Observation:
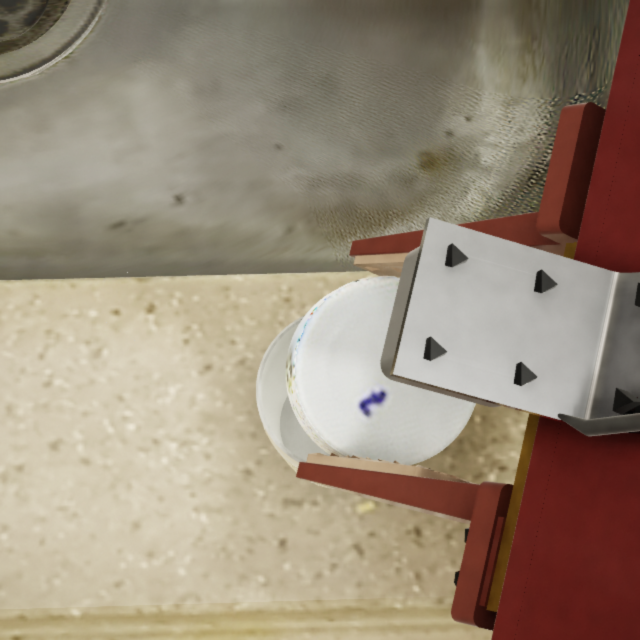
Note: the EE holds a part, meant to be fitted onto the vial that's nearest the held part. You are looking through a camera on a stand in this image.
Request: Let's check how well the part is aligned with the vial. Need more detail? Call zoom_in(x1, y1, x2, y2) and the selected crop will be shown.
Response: zoom_in(160, 220, 550, 610)
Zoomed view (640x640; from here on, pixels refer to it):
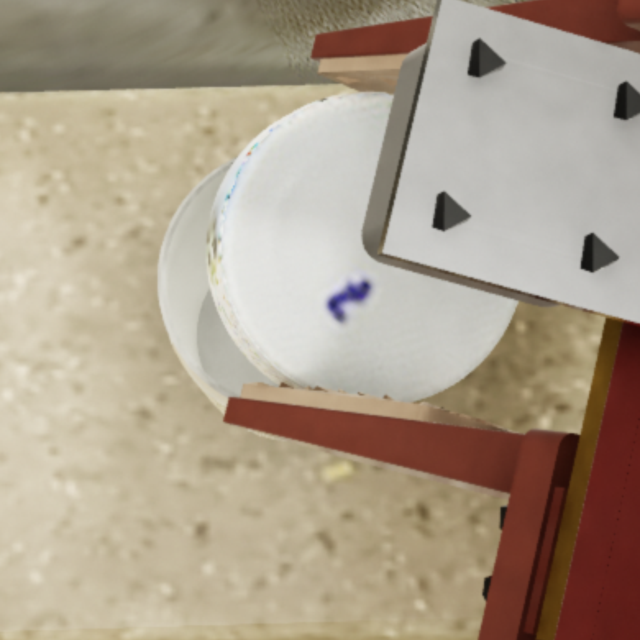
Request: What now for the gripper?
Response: Swing the part's upper end 12 deg left and 6 deg up in the image, pivoting on its lower end. Move the part 0.86 cm left and 0.19 cm down in the image. Then push it straight on.
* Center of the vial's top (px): [295, 277]
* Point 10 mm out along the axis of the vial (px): [295, 263]
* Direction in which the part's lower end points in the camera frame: [-0.20, 0.12, 0.97]
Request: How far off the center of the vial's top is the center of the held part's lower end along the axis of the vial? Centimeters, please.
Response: Unclear from nearly end-on: roughly 0.00 to 1.40 cm. A look from the side would settle it.
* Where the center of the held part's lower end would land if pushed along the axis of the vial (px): [356, 264]
